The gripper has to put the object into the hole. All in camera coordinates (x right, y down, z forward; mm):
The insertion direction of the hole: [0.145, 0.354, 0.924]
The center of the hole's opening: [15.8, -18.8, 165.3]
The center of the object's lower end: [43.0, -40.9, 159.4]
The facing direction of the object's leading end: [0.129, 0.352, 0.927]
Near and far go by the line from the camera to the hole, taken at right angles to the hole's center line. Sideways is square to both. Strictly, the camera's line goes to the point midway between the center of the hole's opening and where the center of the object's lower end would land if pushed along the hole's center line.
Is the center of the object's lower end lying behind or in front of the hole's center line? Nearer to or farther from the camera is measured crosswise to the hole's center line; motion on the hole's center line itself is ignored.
Behind
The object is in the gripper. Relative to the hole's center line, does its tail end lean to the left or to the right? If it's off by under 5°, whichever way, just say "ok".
ok
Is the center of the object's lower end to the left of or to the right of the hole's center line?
Right
